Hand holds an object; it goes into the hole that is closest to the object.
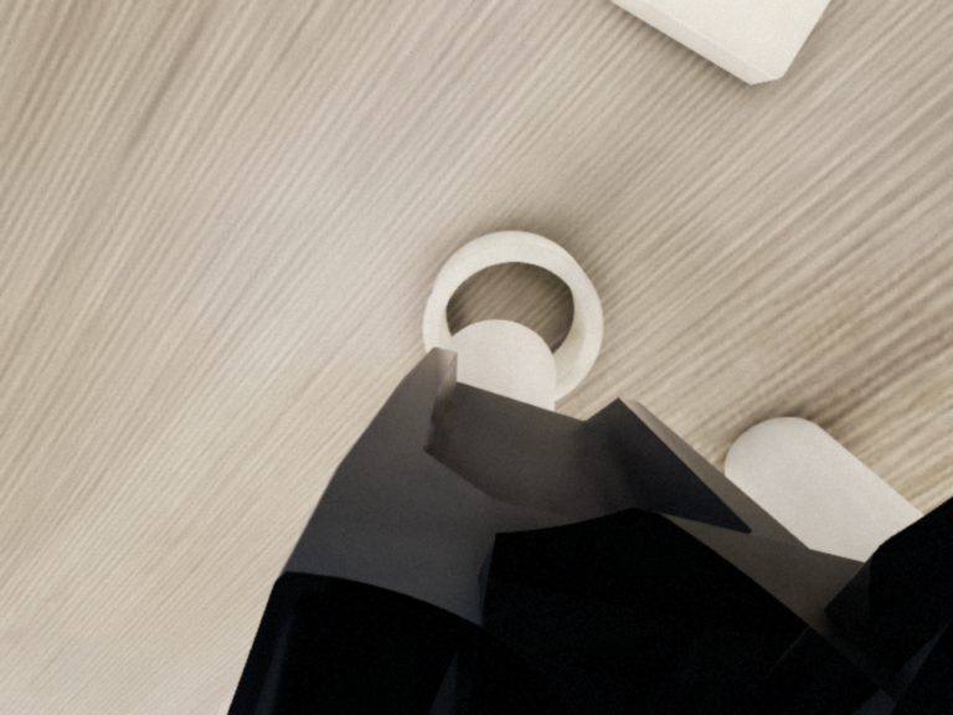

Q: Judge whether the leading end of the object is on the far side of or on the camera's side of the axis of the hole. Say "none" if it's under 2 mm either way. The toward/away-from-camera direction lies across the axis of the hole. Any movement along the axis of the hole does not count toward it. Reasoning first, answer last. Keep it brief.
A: Leading end at x=495, y=375, hole at x=512, y=334
Gap along the axis ≈ 14.7 mm
Pushed straight in, it lands at x=494, y=348
Its miss has a component of 12.1 px away from the camera
Scale that way ≈ 4.07 px/mm
Offset = 12.1 / 4.07 = 3.0 mm
Final answer: Far side
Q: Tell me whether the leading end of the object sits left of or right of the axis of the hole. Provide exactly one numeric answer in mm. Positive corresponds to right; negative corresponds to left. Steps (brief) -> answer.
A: Leading end at x=495, y=375, hole at x=512, y=334
Gap along the axis ≈ 14.7 mm
Pushed straight in, it lands at x=494, y=348
Its miss has a component of 19.8 px left
Scale that way ≈ 4.38 px/mm
Offset = 19.8 / 4.38 = 4.5 mm
Final answer: -4.5
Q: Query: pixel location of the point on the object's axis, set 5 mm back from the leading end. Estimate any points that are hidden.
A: x=496, y=386
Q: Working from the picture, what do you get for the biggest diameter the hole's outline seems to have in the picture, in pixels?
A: 145
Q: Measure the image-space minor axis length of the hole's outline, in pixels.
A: 134
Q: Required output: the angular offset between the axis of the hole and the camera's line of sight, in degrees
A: 21
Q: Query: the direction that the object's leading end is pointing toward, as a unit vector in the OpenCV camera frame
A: [0.00, -0.39, 0.92]
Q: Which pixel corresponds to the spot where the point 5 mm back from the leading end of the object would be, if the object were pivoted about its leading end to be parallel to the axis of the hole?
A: x=495, y=387
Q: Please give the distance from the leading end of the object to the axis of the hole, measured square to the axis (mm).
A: 5.4
